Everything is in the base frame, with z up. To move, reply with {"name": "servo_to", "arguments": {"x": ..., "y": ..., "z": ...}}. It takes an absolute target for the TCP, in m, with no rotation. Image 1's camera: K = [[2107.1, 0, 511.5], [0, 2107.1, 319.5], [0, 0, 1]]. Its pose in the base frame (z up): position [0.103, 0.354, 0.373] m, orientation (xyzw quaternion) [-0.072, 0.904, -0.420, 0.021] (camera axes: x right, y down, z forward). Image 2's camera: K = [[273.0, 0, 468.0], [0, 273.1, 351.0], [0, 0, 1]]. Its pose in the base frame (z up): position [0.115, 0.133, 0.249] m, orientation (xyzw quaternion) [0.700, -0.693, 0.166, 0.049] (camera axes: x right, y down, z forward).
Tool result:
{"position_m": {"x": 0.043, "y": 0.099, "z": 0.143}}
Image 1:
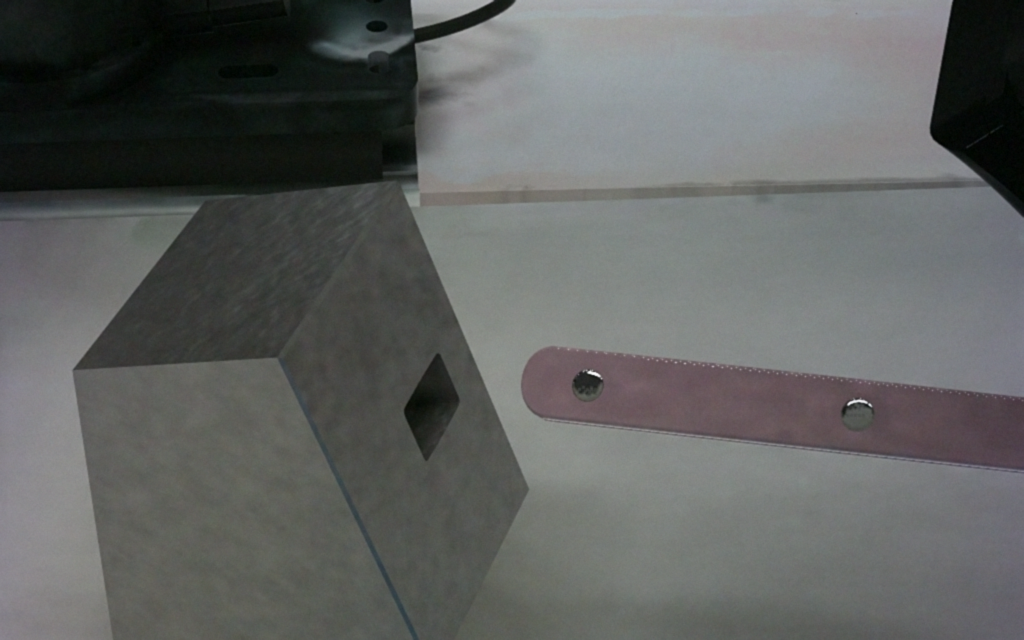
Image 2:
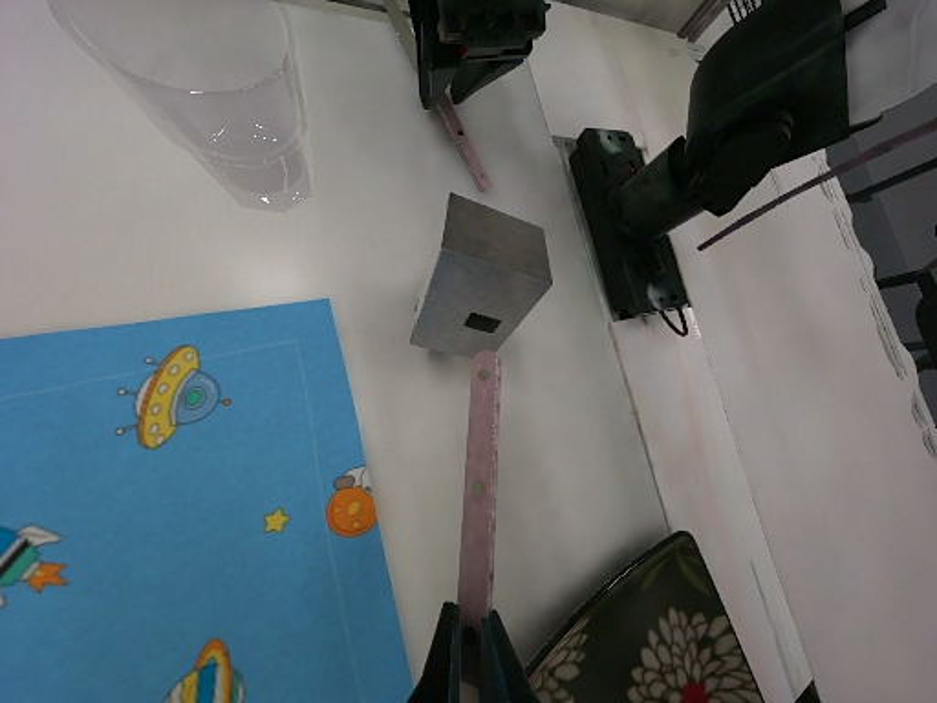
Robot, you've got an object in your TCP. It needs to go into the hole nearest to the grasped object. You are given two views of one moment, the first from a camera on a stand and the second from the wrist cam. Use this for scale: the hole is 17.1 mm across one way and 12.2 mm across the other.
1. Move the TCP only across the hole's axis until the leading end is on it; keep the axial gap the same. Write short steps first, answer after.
Now at {"x": 0.043, "y": 0.099, "z": 0.143}
Move by {"x": -0.001, "y": 0.002, "z": -0.003}
x: 0.043 - 0.001 = 0.042
y: 0.099 + 0.002 = 0.101
z: 0.143 - 0.003 = 0.140
Answer: {"name": "servo_to", "arguments": {"x": 0.042, "y": 0.101, "z": 0.140}}
